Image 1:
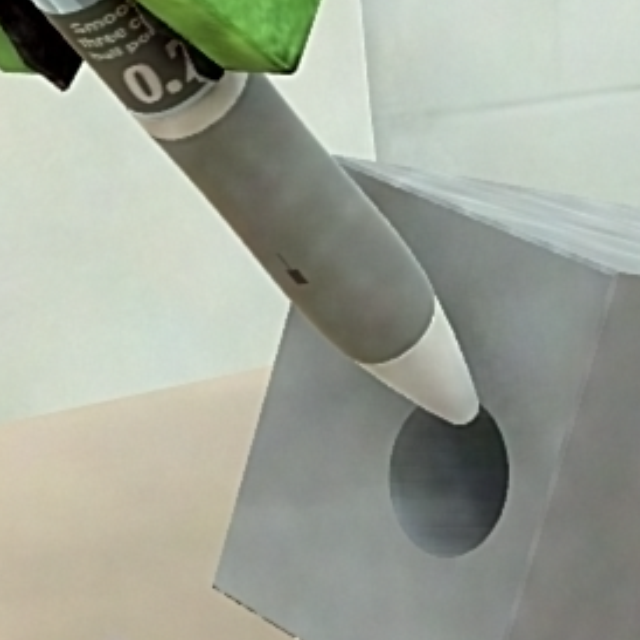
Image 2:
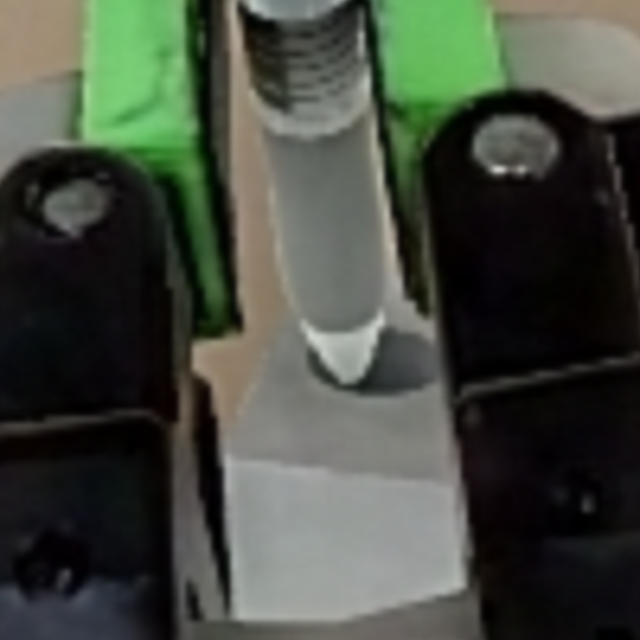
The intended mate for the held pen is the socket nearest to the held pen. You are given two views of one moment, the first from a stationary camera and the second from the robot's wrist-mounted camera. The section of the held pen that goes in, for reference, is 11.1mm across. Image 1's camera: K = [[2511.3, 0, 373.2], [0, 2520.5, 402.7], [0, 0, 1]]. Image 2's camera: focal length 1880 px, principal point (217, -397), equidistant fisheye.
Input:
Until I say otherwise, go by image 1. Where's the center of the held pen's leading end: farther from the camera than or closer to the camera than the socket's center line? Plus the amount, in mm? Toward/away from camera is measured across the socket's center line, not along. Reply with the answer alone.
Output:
closer, 4 mm
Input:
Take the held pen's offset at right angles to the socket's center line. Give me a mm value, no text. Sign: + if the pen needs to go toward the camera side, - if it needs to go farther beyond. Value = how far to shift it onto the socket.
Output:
-4
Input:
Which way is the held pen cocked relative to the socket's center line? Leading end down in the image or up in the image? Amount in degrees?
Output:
down, 29°
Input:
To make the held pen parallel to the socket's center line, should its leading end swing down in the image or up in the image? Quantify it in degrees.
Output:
up, 29°
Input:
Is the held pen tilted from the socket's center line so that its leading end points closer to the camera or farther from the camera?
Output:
farther
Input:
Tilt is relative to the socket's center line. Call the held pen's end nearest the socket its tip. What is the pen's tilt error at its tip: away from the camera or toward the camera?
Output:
The tip is off by 10° away from the camera.
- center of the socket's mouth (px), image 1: (447, 475)
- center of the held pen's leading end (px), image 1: (464, 410)
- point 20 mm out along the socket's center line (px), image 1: (299, 468)
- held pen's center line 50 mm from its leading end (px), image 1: (195, 90)
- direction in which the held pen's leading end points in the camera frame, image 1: [0.46, 0.52, 0.72]
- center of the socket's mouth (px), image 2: (376, 360)
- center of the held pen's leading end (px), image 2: (349, 370)
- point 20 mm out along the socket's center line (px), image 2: (384, 204)
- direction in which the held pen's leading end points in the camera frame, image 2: [0.12, 0.80, 0.59]
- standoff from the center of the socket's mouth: 2 mm
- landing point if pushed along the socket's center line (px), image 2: (349, 389)
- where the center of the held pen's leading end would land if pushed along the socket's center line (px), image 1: (481, 411)
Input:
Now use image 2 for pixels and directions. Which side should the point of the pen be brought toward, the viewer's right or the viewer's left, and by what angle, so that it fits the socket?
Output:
The viewer's left, 5°
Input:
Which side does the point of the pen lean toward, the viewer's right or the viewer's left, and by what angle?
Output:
The viewer's right, 5°
